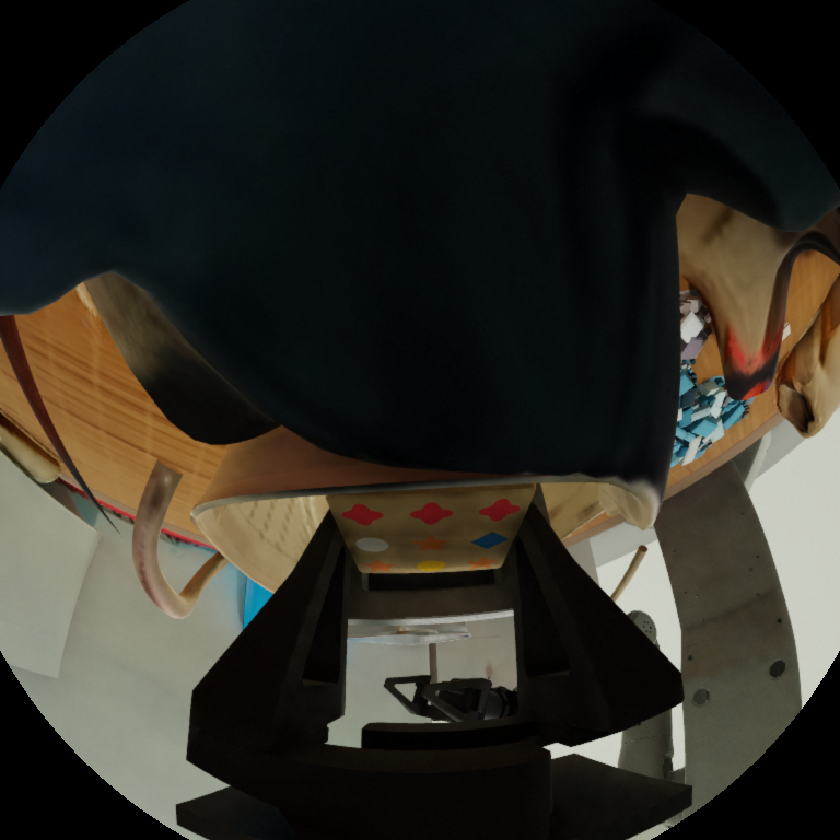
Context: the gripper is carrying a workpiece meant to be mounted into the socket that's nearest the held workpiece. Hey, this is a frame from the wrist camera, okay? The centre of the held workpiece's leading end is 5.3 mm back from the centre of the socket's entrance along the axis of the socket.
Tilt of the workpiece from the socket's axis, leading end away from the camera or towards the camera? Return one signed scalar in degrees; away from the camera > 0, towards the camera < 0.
-7
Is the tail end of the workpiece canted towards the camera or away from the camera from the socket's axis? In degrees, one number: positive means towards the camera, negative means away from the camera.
-7
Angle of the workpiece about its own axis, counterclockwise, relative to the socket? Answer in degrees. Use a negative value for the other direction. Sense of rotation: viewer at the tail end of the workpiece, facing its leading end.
-1
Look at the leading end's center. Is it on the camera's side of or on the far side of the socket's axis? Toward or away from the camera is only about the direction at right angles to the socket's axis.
Far side
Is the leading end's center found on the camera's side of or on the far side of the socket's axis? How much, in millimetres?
3.1 mm to the far side
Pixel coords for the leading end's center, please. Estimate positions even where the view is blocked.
(428, 514)
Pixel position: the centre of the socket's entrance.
(428, 525)
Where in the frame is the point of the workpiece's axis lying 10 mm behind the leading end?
(428, 501)
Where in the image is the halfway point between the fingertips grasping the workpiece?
(428, 503)
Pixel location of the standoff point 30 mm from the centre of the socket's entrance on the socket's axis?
(428, 494)
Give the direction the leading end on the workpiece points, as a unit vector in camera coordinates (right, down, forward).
[0.02, 0.74, 0.68]
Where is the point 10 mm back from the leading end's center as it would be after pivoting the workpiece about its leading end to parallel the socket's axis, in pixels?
(428, 504)
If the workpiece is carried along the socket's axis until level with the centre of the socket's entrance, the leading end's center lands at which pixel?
(428, 519)
